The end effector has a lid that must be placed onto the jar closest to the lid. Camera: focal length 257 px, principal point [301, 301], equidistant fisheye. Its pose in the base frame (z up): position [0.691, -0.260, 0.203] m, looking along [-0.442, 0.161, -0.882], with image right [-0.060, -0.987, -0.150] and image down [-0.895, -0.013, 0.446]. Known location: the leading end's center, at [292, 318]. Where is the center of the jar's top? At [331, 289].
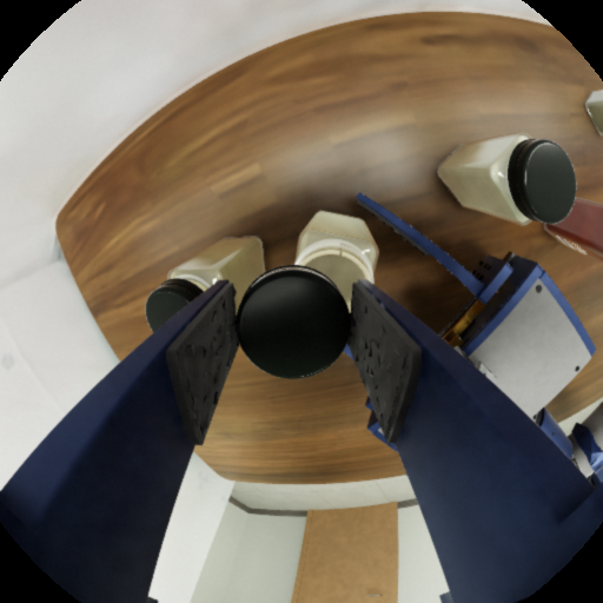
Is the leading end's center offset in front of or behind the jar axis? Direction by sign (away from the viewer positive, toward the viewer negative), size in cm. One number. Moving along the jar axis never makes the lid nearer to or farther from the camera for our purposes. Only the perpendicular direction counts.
+0.79
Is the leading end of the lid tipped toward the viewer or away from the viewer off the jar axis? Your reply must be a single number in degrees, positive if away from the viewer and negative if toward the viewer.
+16
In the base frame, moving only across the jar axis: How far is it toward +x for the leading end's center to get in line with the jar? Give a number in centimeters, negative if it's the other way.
+0.45
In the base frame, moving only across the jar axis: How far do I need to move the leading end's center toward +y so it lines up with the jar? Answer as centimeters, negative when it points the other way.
-1.40
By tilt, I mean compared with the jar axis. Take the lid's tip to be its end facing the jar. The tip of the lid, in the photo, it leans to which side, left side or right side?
left
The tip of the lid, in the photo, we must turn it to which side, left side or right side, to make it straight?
right
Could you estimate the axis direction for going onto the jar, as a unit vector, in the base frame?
[0.00, 0.00, -1.00]
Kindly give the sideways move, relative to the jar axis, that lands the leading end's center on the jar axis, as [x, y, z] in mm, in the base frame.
[4.5, -14.0, 0.0]
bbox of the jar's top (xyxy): [290, 249, 372, 325]
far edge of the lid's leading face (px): [284, 365]
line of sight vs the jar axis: 24°
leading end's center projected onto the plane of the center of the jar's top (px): [300, 298]
